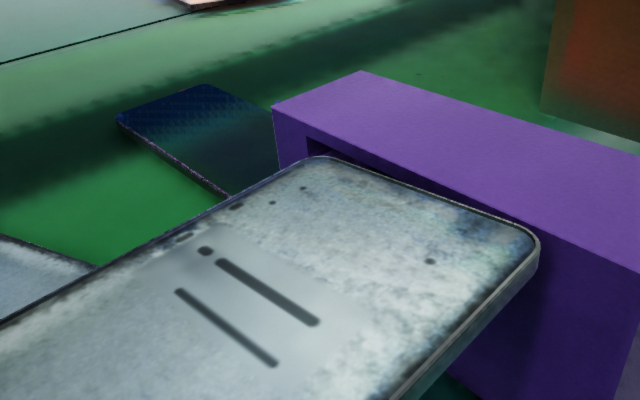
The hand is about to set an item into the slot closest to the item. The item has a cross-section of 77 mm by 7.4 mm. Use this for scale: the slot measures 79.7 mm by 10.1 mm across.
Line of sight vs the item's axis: 46 degrees
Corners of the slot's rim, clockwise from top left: [305, 135], [496, 225], [492, 255], [308, 160]
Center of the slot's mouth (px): [386, 187]

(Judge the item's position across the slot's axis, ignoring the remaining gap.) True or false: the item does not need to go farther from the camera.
False

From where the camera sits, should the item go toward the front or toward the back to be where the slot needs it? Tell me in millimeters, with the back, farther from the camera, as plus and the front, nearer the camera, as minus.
+18.8 mm
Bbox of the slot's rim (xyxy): [305, 135, 496, 255]

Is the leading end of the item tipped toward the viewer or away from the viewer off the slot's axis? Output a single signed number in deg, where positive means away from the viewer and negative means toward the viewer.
+5

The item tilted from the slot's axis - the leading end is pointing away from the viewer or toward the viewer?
Away
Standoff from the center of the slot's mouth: 7.0 mm
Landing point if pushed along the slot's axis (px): [432, 187]
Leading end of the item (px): [416, 197]

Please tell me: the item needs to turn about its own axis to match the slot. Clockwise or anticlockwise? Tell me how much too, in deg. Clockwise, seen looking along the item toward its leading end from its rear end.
Clockwise, 1 degree

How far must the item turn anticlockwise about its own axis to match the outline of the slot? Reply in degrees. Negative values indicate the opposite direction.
-1

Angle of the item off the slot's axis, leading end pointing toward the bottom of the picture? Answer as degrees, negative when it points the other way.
-3

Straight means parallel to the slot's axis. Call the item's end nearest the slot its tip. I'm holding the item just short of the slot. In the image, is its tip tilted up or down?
Up
